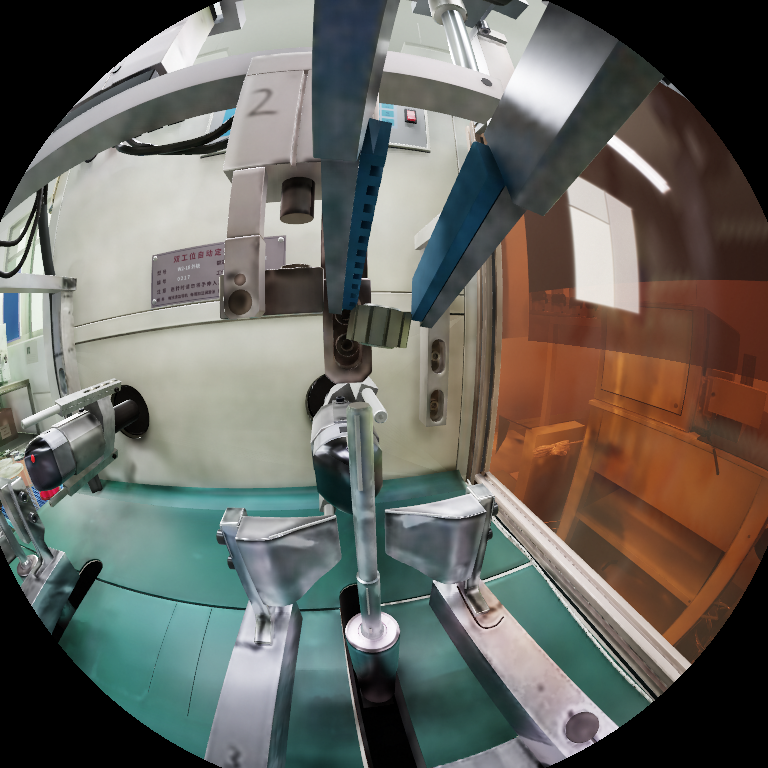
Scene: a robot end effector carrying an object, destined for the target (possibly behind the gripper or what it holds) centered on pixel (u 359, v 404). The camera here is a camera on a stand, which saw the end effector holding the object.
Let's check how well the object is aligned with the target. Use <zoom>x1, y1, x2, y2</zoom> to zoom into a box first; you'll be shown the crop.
<zoom>300, 260, 470, 430</zoom>
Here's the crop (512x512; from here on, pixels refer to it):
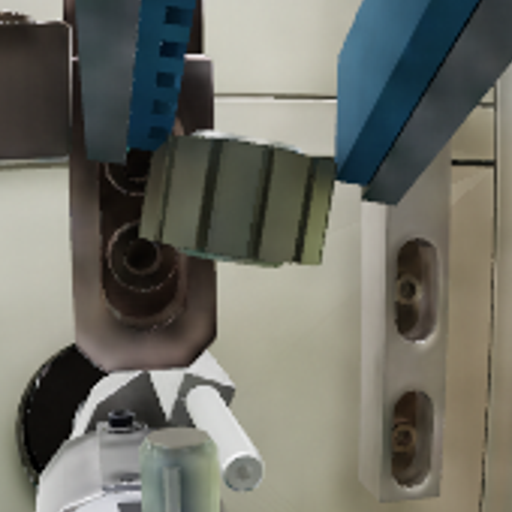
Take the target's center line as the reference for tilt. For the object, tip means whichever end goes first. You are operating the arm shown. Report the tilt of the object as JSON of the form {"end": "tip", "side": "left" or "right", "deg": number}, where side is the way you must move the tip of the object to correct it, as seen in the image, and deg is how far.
{"end": "tip", "side": "right", "deg": 9.9}
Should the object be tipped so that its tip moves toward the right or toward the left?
Its tip should move toward the right.
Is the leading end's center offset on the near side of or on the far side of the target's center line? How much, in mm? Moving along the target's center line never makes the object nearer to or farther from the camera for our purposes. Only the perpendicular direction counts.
far side, 5.2 mm
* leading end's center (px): (228, 258)
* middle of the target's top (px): (178, 435)
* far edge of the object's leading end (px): (225, 251)
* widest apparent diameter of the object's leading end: 184 px
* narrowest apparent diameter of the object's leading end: 14 px
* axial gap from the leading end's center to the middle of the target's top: 15.8 mm
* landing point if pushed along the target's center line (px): (231, 419)
